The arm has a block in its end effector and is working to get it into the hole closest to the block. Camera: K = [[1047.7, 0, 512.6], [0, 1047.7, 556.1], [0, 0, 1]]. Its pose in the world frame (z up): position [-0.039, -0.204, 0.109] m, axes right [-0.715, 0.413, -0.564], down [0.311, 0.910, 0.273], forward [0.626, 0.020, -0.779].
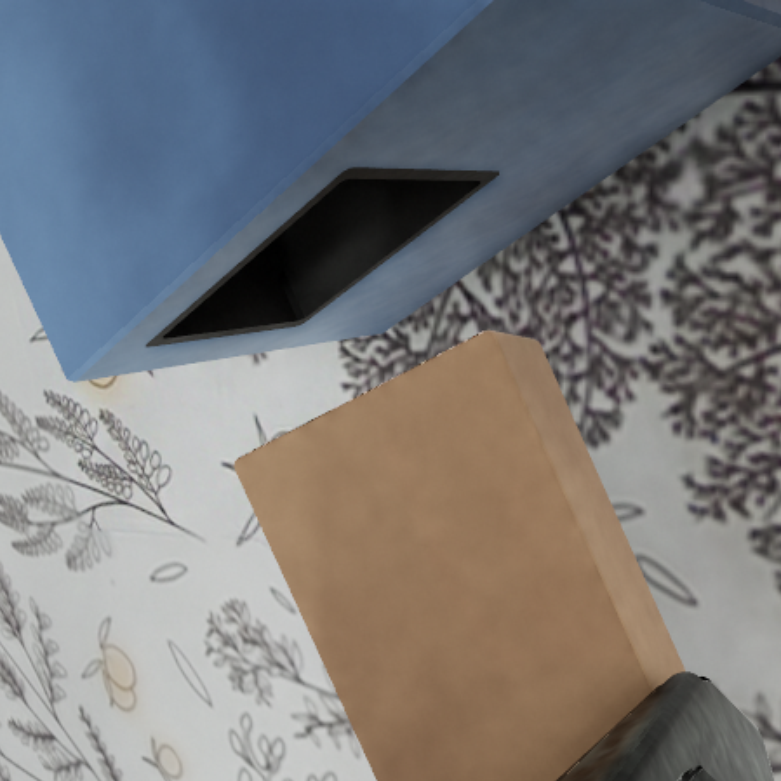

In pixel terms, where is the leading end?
(389, 396)
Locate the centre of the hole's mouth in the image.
(319, 261)
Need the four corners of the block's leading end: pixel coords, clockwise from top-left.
(228, 461), (490, 325), (538, 336), (309, 451)
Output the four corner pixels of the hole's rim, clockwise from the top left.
(160, 339), (344, 178), (484, 180), (302, 320)
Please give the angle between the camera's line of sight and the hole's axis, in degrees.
73°
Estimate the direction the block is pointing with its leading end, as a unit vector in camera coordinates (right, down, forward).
[-0.41, -0.91, -0.03]
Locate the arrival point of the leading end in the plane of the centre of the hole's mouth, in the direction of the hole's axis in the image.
(307, 217)
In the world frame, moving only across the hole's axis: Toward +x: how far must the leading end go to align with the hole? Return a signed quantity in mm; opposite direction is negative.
8.7
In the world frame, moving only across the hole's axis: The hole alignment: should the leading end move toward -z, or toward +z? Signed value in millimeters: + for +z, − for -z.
-8.9
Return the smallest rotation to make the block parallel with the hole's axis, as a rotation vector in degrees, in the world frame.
[0, 0, 1]
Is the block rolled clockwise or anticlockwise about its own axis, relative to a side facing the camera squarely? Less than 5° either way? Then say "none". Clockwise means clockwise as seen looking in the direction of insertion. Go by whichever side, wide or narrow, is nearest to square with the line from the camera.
Anticlockwise
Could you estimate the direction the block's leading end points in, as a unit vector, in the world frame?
[-0.01, -1.00, 0.01]
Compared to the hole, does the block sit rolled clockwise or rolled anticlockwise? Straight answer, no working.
Clockwise
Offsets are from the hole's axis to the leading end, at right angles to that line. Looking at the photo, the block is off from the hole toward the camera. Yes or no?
Yes
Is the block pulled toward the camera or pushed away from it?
pulled
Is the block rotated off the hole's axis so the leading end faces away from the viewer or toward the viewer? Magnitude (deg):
Toward, 1°
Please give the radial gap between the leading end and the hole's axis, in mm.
12.4 mm
